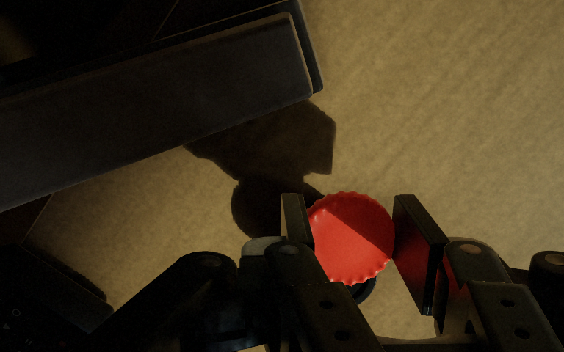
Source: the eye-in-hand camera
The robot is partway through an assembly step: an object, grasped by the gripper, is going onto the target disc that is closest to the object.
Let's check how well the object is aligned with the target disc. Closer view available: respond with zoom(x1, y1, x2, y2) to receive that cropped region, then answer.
zoom(240, 72, 520, 352)
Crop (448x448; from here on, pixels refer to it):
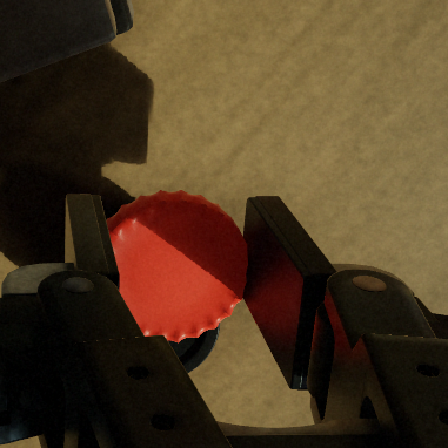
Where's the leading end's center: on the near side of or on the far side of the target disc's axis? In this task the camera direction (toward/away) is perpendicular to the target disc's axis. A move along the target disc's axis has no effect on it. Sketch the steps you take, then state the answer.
Leading end at [166, 260], target disc at [146, 324]
Gap along the axis ≈ 4.2 mm
Pushed straight on, it lands at [166, 250]
Its miss has a component of 72.7 px to the near side
Scale that way ≈ 4.05 px/mm
Offset = 72.7 / 4.05 = 18.0 mm
Answer: near side
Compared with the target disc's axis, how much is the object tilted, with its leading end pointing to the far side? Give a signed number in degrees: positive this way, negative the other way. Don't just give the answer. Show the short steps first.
Leading end at [166, 260]
10 mm back along its center line: [175, 283]
If it were straight, that would be at [168, 284]
The difference has a component of 1.5 px to the near side
At about 4.47 px/mm, that's 1.5 / 4.47 = 0.3 mm
Its tail end leans asin(0.3 / 10) = 2° that way, so its leading end points to the far side
Answer: 2
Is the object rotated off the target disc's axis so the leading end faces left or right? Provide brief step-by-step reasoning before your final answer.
Leading end at [166, 260]
10 mm back along its center line: [175, 283]
If it were straight, that would be at [168, 284]
The difference has a component of 7.0 px right
At about 5.16 px/mm, that's 7.0 / 5.16 = 1.4 mm
Its tail end leans asin(1.4 / 10) = 8° that way, so its leading end points left
Answer: left
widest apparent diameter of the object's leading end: 155 px
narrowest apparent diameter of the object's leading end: 138 px
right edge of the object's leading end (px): [243, 254]
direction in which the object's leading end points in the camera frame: [-0.05, -0.34, 0.94]
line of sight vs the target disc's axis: 33 degrees
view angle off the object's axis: 28 degrees
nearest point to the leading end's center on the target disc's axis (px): [146, 334]
